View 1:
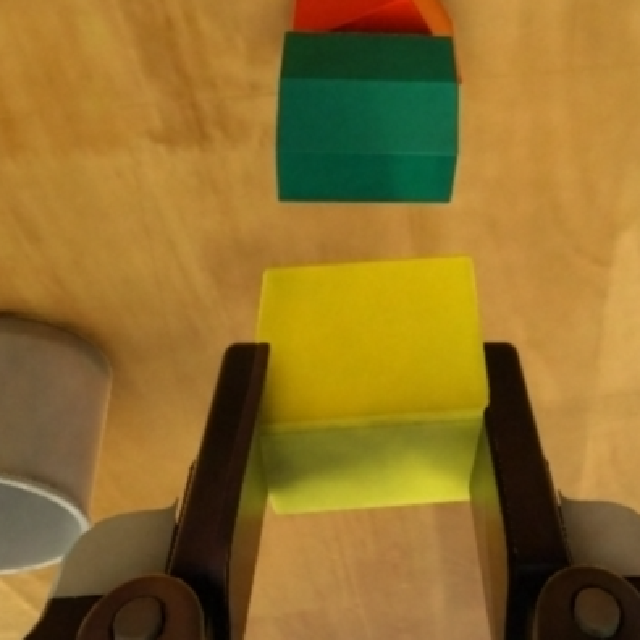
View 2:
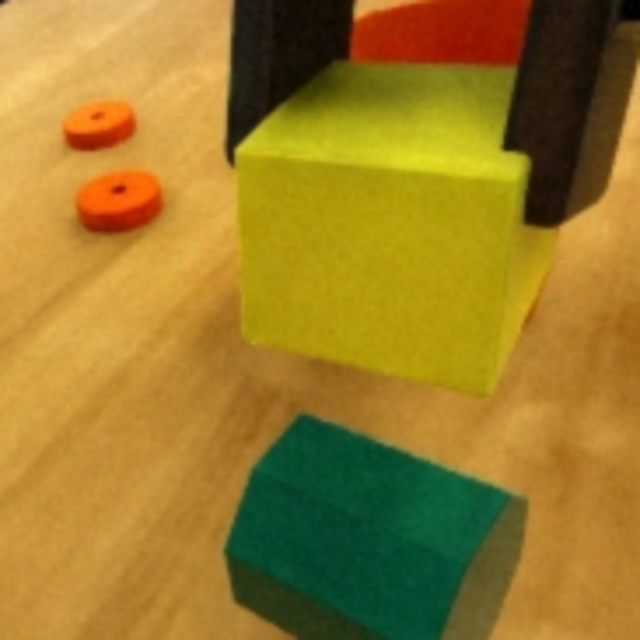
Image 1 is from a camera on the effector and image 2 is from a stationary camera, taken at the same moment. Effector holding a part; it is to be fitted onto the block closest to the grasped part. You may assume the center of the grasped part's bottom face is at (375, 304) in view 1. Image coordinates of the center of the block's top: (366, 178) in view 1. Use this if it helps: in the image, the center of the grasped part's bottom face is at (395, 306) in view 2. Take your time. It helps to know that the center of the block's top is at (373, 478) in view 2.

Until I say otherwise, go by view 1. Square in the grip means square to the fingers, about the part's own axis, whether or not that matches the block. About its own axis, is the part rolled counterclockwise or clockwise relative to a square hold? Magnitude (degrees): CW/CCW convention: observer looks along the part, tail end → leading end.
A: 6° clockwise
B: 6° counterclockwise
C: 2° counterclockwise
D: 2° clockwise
B

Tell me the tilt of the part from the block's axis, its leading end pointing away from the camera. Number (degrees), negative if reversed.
0

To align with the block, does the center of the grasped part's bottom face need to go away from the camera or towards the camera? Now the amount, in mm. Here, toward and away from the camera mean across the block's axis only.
Away, 4.3 mm

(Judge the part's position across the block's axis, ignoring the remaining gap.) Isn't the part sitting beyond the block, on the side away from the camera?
No

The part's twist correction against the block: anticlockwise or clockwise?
The twist correction is clockwise.

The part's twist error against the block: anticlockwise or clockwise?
The twist error is anticlockwise.
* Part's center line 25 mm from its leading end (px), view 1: (376, 452)
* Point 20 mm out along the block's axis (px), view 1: (366, 258)
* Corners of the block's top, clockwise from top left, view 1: (274, 149), (459, 152), (450, 206), (276, 203)
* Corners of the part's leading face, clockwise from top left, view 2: (326, 233), (552, 268), (489, 403), (241, 343)
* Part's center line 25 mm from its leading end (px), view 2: (395, 146)
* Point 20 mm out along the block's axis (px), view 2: (372, 387)
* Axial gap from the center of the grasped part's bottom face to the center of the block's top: 32.8 mm
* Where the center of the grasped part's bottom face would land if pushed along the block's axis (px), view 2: (394, 464)
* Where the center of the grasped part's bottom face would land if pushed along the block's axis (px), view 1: (373, 164)
